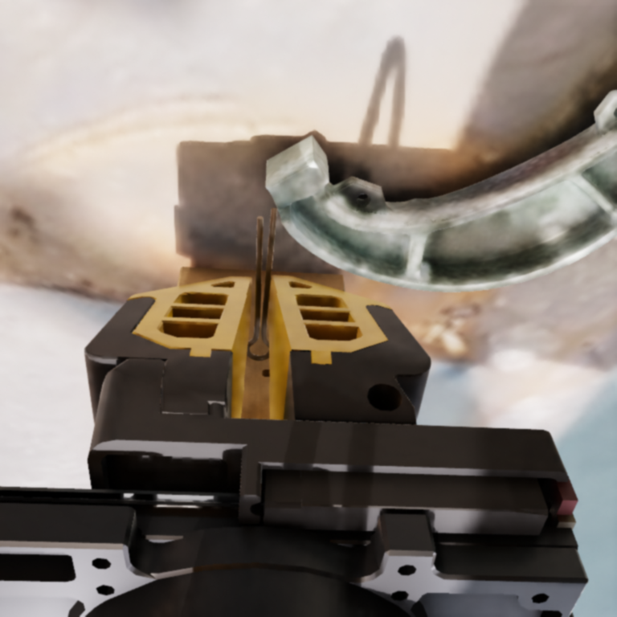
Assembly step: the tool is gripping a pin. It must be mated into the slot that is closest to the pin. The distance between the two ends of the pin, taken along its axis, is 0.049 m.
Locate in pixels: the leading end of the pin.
(258, 360)
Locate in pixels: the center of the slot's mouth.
(278, 373)
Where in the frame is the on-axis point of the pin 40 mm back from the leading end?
(265, 239)
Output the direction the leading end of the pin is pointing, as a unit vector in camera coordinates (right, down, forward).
[-0.08, 0.79, 0.61]
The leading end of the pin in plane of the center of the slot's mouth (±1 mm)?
No
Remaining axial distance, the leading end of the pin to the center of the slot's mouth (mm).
5 mm
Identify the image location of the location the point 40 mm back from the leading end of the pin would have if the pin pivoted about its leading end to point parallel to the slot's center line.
(264, 242)
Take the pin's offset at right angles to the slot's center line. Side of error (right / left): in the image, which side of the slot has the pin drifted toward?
Left
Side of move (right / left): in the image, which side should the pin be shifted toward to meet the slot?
Right
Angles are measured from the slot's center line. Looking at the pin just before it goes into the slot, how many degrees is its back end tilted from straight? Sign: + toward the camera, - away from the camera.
-2°
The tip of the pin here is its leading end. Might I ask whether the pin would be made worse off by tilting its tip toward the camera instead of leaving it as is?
Yes
